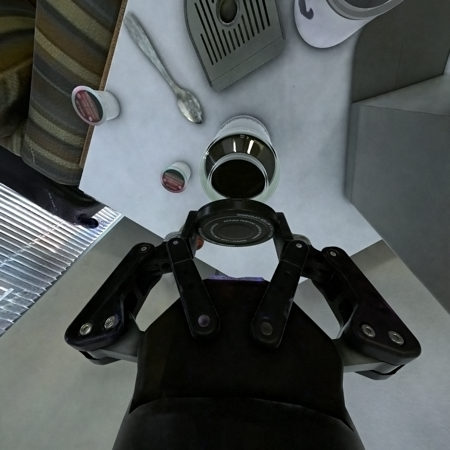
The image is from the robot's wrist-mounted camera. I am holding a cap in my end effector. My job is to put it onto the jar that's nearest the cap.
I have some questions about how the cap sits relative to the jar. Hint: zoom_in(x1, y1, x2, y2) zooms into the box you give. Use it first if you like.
zoom_in(130, 110, 330, 310)
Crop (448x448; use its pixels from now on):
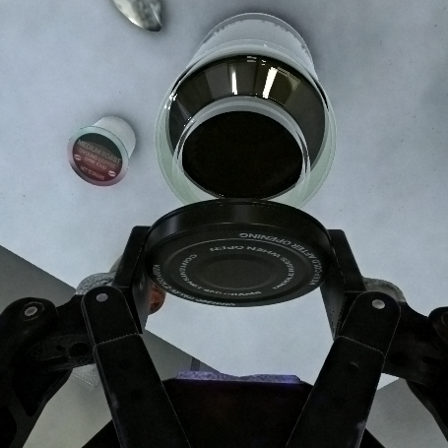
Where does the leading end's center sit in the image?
(236, 251)
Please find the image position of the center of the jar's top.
(239, 176)
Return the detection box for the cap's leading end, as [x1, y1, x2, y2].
[144, 196, 330, 287]
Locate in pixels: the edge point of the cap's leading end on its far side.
(229, 287)
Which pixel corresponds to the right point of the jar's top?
(309, 182)
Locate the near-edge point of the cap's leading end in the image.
(247, 197)
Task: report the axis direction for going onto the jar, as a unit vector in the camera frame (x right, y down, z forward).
[0.10, -0.59, 0.80]
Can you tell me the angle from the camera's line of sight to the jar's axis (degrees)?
25
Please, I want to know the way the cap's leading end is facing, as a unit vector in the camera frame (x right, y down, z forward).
[0.03, -0.89, 0.46]
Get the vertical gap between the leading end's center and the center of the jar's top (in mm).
42.2
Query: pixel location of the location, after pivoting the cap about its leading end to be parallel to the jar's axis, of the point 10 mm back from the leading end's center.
(235, 267)
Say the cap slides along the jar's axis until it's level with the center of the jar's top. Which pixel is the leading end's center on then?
(241, 197)
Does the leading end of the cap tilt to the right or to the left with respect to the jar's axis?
left
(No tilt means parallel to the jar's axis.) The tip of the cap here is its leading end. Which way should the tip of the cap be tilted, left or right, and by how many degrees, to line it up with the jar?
Right, 5 degrees
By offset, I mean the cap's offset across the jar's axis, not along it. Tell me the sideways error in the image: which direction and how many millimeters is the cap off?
Right, 1.9 mm
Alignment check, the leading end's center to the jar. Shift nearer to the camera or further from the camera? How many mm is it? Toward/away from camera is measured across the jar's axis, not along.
10.4 mm nearer
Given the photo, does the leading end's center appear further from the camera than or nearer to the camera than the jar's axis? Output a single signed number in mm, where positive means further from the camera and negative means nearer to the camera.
10.4
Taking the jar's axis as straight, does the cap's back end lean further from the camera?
yes
